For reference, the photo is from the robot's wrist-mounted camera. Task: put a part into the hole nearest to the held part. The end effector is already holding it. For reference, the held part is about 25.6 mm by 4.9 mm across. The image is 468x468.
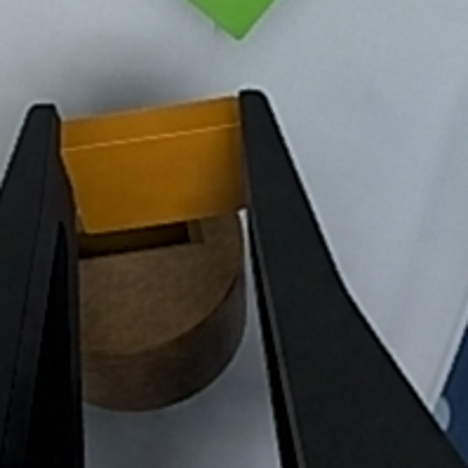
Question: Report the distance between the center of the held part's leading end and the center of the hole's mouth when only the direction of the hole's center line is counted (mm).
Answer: 27

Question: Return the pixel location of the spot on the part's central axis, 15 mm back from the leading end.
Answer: (156, 162)

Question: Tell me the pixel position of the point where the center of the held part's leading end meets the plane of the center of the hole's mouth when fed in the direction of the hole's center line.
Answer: (177, 289)

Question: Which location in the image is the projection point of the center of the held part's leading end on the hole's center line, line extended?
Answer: (98, 157)

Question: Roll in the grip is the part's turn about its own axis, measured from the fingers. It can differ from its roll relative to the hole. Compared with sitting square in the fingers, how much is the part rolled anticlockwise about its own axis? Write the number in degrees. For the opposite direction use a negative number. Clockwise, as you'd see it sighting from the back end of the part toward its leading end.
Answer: 5

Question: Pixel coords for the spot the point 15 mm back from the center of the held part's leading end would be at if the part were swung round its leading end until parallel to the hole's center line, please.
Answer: (156, 153)

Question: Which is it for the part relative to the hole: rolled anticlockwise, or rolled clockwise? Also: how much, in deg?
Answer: 1° clockwise

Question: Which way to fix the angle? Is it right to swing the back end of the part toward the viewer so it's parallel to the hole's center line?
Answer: No

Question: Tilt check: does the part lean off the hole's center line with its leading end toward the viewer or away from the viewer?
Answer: Away

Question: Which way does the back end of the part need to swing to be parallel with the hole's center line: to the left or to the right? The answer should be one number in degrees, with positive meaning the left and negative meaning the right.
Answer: -1

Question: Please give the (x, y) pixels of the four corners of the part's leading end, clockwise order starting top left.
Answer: (83, 207), (243, 183), (248, 210), (86, 234)

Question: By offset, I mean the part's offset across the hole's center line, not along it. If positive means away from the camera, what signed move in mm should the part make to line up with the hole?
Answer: +13 mm

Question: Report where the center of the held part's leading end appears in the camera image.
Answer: (165, 209)
